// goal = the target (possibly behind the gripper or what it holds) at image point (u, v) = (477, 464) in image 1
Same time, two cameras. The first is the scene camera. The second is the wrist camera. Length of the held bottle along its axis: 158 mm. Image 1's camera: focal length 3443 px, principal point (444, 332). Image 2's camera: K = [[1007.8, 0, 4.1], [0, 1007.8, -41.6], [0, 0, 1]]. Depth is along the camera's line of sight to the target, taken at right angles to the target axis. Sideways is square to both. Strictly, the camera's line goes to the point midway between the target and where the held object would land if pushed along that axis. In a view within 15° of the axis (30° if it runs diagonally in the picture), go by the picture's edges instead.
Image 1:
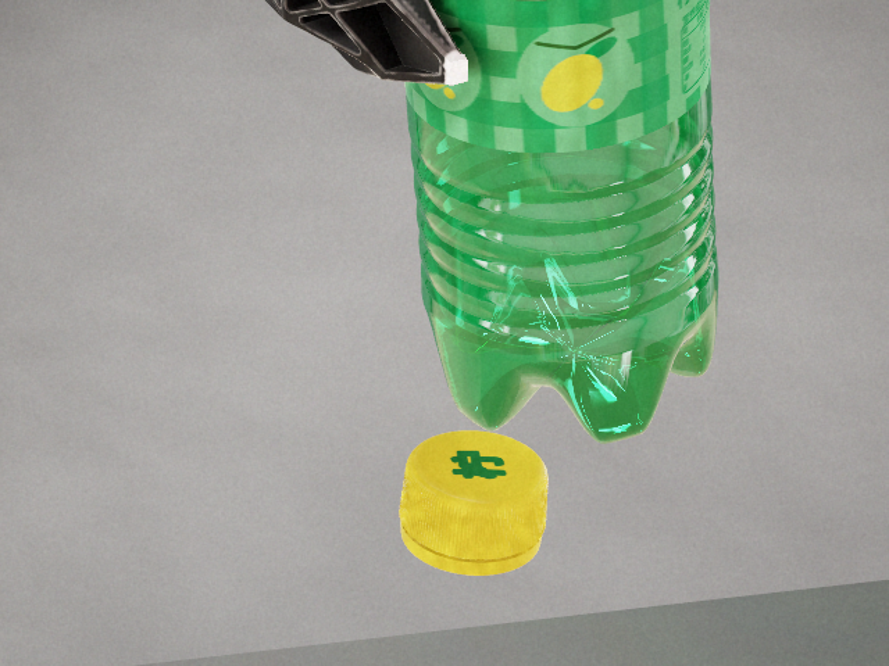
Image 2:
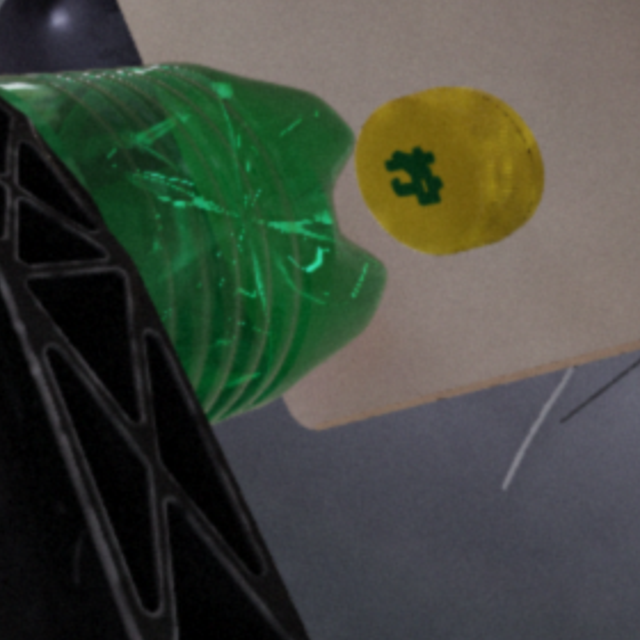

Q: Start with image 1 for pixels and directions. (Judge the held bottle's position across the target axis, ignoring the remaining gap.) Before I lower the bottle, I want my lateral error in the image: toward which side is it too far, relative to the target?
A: The right.
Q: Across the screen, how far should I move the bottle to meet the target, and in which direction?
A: 17.7 mm to the left
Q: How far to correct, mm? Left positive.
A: 17.7 mm
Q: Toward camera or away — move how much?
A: 3.3 mm toward the camera.
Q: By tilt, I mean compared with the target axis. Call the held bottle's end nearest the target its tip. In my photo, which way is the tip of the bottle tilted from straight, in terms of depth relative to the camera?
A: Away from the camera
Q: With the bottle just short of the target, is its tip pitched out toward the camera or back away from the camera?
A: Back away from the camera
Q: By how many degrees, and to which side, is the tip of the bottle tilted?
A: 9° to the right
